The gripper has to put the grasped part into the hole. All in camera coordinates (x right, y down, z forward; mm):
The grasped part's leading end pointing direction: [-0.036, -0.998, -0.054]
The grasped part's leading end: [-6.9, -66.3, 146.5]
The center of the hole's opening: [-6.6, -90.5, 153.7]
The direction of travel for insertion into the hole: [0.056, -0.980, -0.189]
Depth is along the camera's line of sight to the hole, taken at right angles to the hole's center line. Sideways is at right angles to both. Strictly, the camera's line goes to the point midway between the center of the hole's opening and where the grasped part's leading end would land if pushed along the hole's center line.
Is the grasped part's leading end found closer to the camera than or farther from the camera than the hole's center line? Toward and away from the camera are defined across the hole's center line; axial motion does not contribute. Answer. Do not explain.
closer

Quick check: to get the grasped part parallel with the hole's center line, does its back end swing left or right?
left

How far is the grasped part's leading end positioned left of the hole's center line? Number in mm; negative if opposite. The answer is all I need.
-0.2

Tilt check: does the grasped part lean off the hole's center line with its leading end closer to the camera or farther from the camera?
farther
